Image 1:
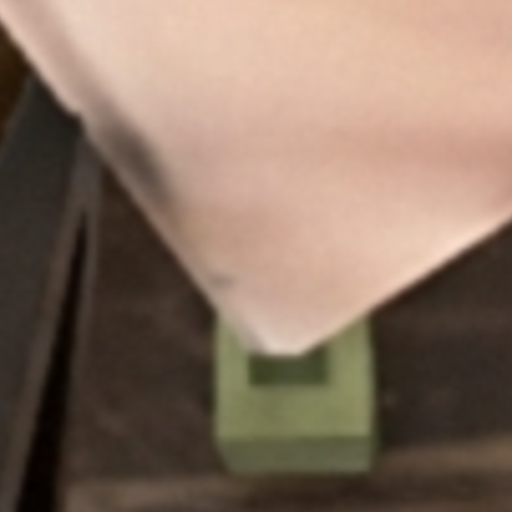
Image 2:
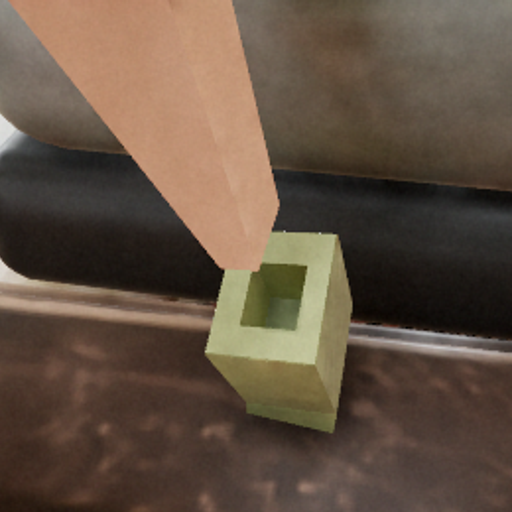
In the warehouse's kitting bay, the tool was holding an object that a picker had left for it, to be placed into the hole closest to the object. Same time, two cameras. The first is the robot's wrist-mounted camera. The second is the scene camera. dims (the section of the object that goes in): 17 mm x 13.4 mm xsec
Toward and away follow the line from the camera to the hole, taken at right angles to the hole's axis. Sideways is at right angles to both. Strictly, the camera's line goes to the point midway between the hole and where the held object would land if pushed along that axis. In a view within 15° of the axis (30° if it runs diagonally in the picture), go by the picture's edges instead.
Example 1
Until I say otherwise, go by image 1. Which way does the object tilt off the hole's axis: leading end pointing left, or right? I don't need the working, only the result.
Left

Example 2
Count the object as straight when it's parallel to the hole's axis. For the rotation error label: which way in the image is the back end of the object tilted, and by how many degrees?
Right, 5°

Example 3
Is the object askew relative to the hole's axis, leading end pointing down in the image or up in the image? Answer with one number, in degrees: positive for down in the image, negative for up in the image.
-5
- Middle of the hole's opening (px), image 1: [287, 336]
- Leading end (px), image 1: [277, 302]
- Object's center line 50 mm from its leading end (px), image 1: [290, 246]
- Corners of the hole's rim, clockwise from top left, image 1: [249, 288], [326, 287], [327, 384], [248, 385]
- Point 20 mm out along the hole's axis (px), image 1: [283, 310]
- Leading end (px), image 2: [250, 236]
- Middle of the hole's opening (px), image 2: [274, 295]
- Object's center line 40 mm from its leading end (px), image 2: [172, 78]
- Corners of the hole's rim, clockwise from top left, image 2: [253, 262], [307, 265], [295, 330], [239, 325]
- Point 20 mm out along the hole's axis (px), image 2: [255, 254]
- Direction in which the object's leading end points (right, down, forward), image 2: [0.30, 0.50, 0.81]
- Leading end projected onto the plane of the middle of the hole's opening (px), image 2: [277, 294]
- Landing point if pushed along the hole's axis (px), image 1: [283, 338]
